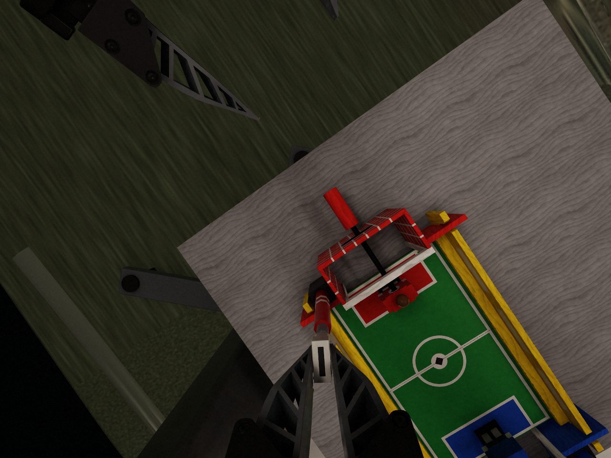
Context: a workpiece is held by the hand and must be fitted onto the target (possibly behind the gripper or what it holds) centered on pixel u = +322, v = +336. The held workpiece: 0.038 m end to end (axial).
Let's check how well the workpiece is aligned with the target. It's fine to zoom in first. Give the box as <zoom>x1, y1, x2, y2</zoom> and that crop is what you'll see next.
<zoom>260, 300, 360, 400</zoom>
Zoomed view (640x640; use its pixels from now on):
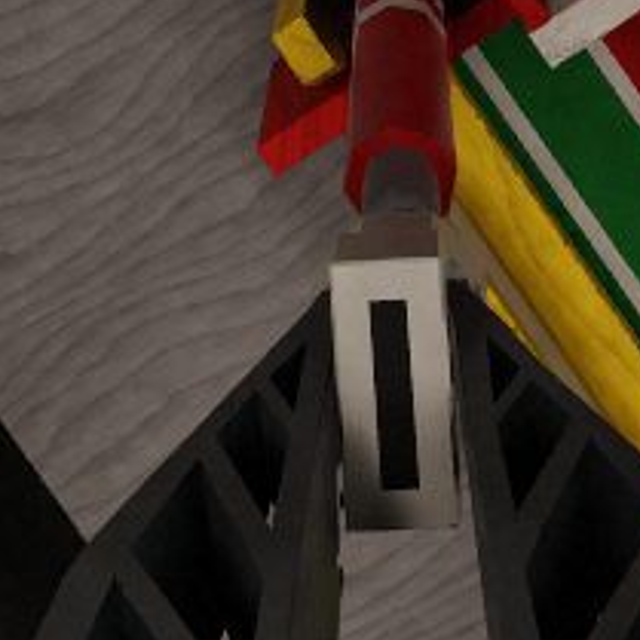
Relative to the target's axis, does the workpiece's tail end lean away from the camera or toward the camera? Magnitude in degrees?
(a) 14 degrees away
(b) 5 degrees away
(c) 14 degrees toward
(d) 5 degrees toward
c
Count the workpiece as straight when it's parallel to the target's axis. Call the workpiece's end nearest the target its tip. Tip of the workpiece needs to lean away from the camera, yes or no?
No
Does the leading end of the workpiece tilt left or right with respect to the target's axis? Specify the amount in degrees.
Right, 1 degree
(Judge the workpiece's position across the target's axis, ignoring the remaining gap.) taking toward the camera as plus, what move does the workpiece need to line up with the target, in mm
+0.7 mm
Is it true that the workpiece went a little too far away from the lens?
Yes
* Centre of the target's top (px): (401, 231)
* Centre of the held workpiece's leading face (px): (404, 296)
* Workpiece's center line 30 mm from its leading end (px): (396, 369)
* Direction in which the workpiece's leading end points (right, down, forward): [0.08, 0.18, 0.98]
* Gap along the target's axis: 13.6 mm
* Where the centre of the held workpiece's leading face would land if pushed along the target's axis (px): (403, 237)
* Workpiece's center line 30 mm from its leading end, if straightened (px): (407, 462)
